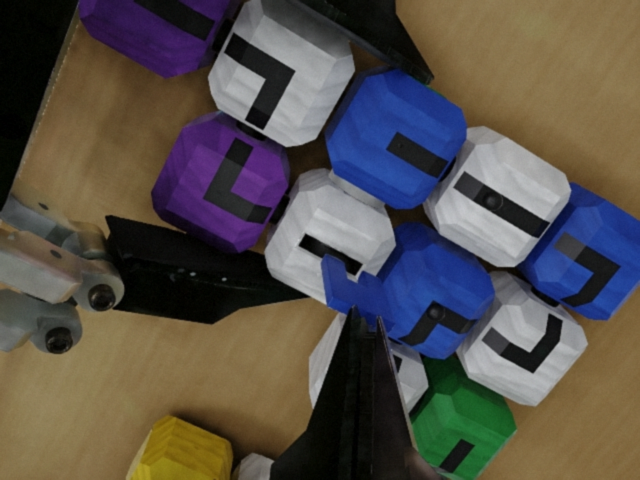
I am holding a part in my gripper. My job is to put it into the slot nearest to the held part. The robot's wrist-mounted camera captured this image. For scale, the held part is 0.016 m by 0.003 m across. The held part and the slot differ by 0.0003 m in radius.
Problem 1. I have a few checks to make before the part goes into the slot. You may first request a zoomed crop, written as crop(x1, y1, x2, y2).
crop(230, 200, 430, 400)
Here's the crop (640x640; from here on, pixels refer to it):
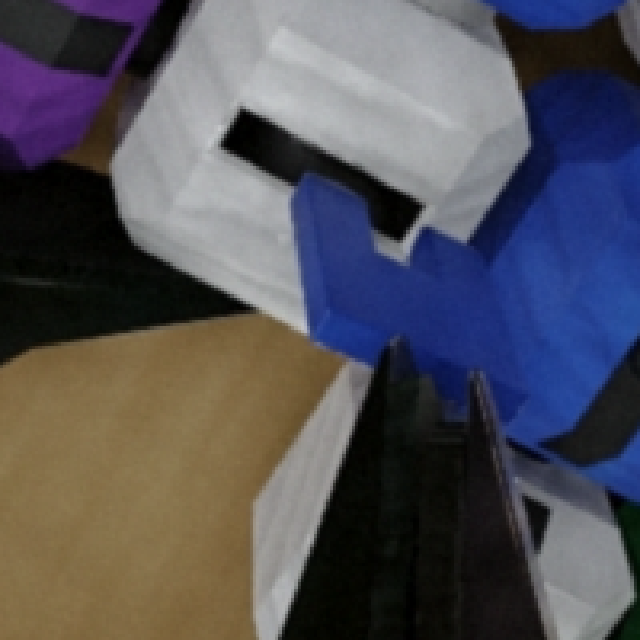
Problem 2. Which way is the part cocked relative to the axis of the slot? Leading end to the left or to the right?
Left
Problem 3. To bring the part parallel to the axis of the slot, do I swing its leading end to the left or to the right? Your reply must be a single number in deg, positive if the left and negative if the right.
-2
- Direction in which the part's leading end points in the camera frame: [-0.07, -0.44, 0.90]
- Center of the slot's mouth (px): [322, 178]
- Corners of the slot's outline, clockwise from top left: [242, 108], [426, 207], [400, 246], [217, 149]
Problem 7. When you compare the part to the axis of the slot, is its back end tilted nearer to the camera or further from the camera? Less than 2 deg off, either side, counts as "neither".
Further
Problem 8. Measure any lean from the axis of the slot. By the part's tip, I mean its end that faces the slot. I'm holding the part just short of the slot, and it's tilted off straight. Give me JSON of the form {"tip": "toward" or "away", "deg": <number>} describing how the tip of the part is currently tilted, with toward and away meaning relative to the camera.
{"tip": "toward", "deg": 6}
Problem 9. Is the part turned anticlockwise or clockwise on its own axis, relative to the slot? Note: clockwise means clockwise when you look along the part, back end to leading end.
Anticlockwise
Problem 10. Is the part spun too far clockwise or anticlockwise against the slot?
anticlockwise
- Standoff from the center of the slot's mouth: 1.1 mm
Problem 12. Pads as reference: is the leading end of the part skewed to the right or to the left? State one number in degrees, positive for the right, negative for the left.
-15
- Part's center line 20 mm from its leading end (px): [417, 351]
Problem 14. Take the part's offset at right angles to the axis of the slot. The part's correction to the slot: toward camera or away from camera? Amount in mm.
Toward camera, 3.1 mm.
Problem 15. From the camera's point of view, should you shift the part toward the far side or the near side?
The near side
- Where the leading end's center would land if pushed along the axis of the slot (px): [381, 206]
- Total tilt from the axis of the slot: 6 deg
